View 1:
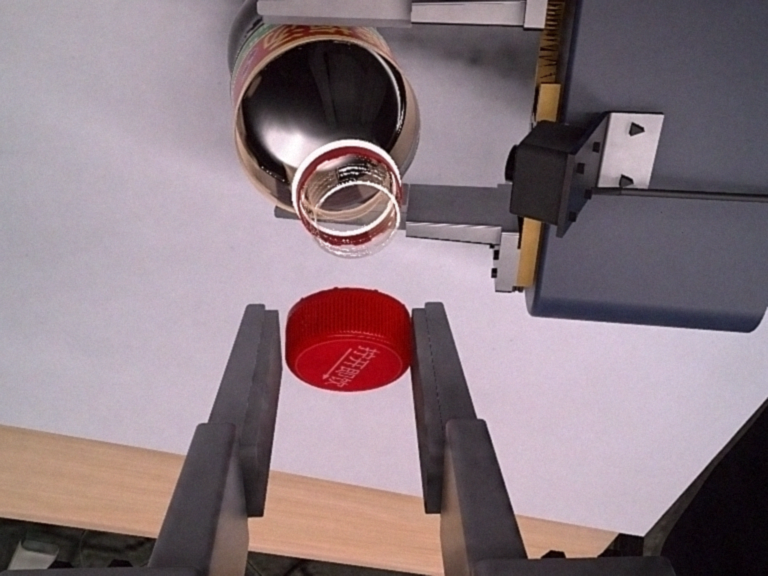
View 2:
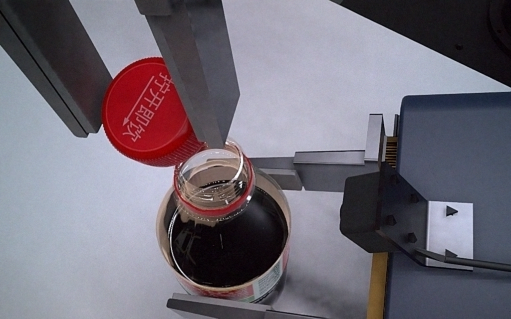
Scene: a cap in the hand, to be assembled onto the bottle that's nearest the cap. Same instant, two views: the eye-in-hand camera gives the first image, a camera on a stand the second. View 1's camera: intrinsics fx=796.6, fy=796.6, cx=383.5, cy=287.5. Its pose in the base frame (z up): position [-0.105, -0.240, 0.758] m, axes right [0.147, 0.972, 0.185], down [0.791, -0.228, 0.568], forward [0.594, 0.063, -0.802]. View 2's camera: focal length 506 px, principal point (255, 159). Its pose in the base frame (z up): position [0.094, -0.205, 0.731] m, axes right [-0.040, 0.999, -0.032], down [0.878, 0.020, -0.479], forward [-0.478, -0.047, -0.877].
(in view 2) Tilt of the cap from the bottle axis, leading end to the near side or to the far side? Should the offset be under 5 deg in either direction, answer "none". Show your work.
Leading end at (166, 117)
10 mm back along its center line: (151, 108)
If it were straight, that would be at (159, 97)
The difference has a component of 7.0 px to the near side
At about 2.93 px/mm, that's 7.0 / 2.93 = 2.4 mm
Its tail end leans asin(2.4 / 10) = 14° that way, so its leading end points to the far side
Answer: far side
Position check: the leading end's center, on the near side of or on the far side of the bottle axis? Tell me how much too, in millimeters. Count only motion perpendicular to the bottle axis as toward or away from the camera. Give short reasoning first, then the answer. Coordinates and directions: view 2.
View 2: leading end at (166, 117), bottle at (209, 161)
View 1: leading end at (349, 320), bottle at (356, 220)
Let g be the gap along the axis, d the offset away from view 2's camera, and s the offset to the right in view 2
s ≈ -9.6 mm
In view 2 it looks 15.3 mm out along the axis: 0.49 g + 0.87 d + 0.05 s = 15.3
In view 1 it looks 22.1 mm out along the axis: 0.52 g - 0.83 d - 0.21 s = 22.1
Solving: g = 35.6 mm, d = -1.9 mm
Answer: near side, 1.9 mm
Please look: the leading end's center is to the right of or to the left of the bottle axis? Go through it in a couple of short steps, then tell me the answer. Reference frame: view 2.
Leading end at (166, 117), bottle at (209, 161)
Gap along the axis ≈ 35.5 mm
Pushed straight on, it lands at (184, 172)
Its miss has a component of 27.0 px left
Scale that way ≈ 2.82 px/mm
Offset = 27.0 / 2.82 = 9.6 mm
Answer: left
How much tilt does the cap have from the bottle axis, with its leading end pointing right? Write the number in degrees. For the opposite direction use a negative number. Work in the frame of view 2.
17
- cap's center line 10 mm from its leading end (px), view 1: (348, 356)
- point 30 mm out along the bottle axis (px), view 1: (375, 282)
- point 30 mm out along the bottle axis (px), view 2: (198, 114)
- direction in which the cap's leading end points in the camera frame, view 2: [0.25, 0.16, 0.96]
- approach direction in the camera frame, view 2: [0.03, 0.48, 0.88]
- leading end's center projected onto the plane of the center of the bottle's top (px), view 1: (329, 242)
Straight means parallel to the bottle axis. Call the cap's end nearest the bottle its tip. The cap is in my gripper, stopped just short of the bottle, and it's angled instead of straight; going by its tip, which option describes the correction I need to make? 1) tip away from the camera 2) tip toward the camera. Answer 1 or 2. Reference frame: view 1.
1
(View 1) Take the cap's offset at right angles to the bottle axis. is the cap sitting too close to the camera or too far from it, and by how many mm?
too far from the camera, 4.5 mm
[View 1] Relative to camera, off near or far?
Far
